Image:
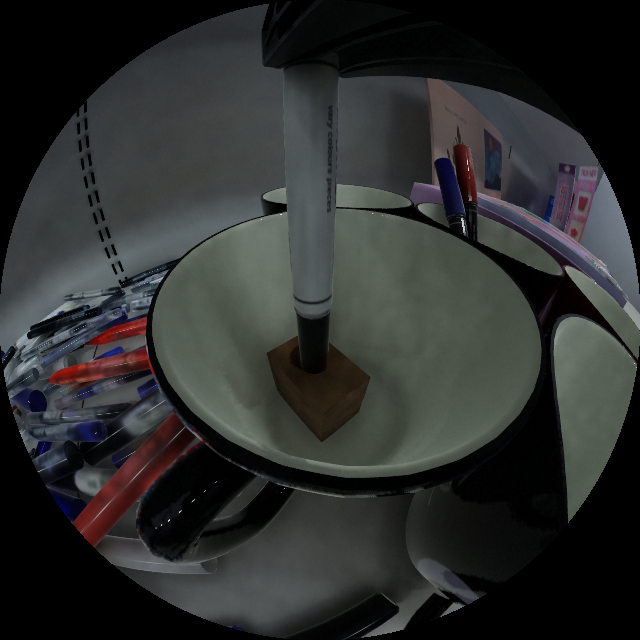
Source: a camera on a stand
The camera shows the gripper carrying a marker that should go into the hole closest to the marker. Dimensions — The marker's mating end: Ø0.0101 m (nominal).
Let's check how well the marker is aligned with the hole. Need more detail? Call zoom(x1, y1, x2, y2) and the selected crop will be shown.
zoom(240, 260, 390, 410)
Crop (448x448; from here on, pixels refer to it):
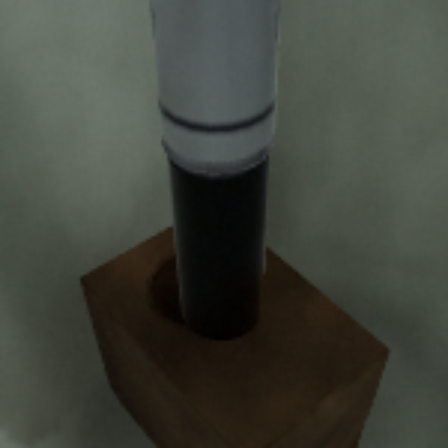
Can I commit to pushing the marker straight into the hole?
No. Shift the marker 2.8 mm left and 6.2 mm away from the camera. Then guide it straight in.
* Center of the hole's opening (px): (199, 286)
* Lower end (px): (221, 310)
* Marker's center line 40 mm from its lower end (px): (215, 24)
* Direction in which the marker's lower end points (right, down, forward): [0.00, 0.75, 0.67]
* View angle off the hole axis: 39°
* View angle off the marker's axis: 37°
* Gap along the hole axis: 2.7 mm
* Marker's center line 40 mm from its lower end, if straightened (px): (215, 24)
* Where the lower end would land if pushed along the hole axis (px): (222, 322)
